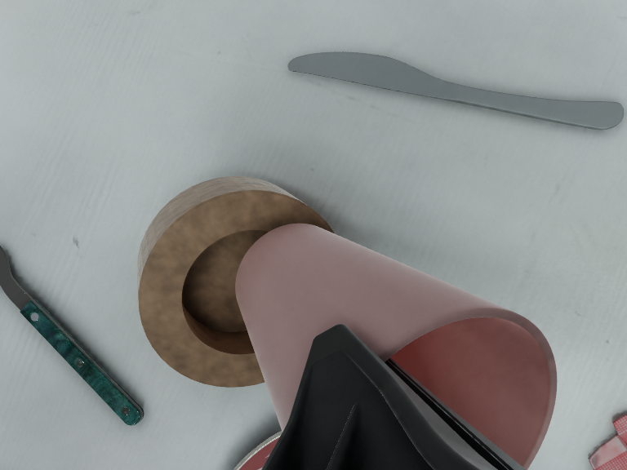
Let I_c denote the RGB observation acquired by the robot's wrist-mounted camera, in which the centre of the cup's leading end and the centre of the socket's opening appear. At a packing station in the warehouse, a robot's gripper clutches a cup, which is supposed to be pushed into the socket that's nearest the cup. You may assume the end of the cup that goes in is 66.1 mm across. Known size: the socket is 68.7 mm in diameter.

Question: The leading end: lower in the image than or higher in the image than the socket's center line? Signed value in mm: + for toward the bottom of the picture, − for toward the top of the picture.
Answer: -7.4
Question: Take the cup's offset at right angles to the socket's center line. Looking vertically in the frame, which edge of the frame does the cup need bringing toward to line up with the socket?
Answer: The bottom edge
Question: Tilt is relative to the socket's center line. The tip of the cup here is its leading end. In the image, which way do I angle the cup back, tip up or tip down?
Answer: Tip down
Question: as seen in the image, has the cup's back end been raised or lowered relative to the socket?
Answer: it's been lowered.
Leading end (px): (291, 278)
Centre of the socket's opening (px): (250, 294)
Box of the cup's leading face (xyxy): [234, 222, 343, 330]
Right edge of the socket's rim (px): (313, 285)
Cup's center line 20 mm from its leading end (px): (306, 294)
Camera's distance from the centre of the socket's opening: 25.7 cm
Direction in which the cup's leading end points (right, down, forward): [-0.40, -0.31, 0.87]
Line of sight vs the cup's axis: 32 degrees
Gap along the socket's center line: 4.2 mm
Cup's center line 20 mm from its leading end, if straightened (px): (304, 293)
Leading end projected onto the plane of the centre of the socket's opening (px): (289, 275)
